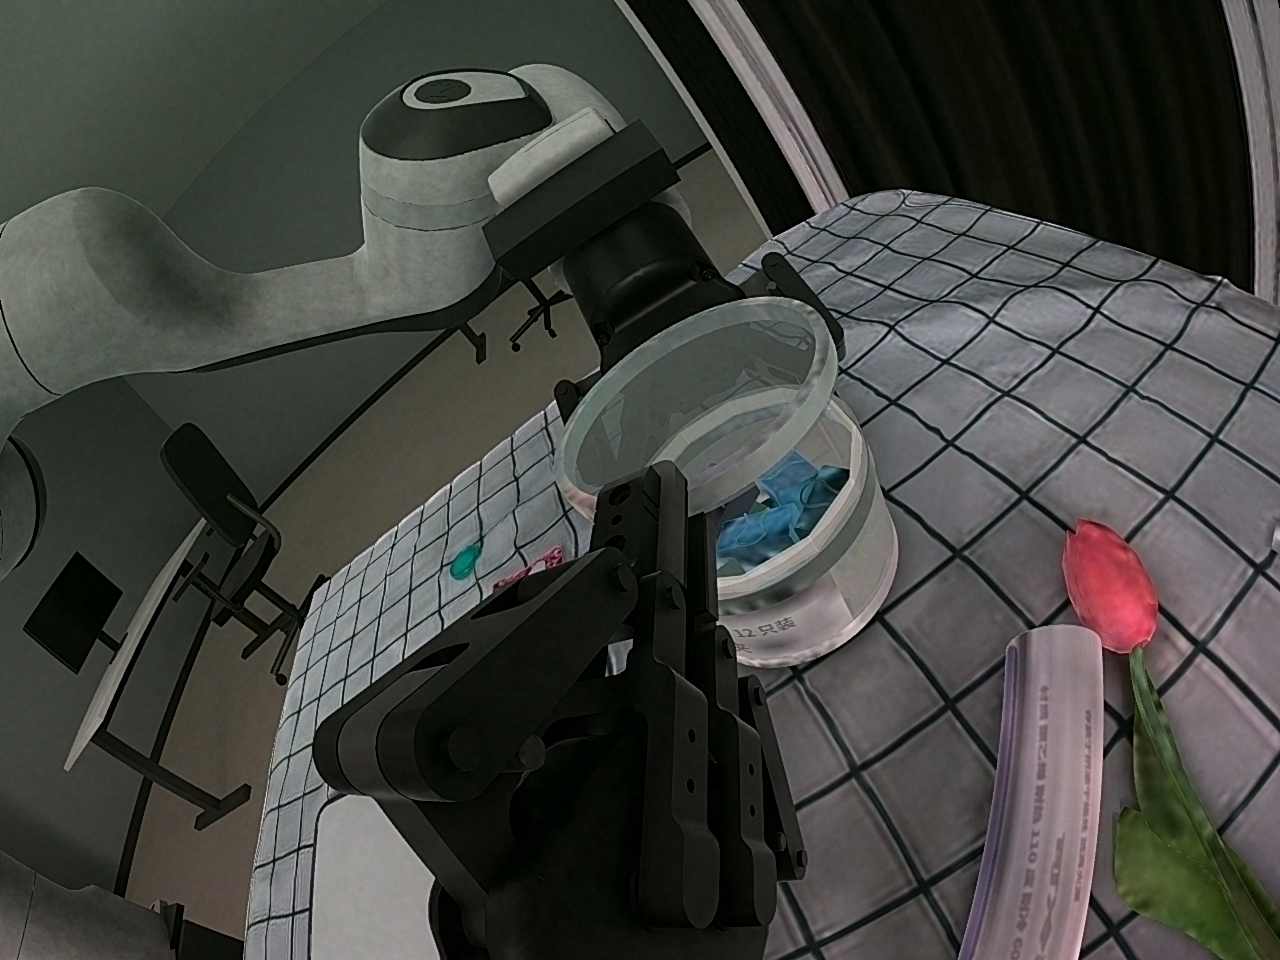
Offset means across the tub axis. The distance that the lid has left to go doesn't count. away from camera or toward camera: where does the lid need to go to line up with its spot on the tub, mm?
away from camera, 1 mm
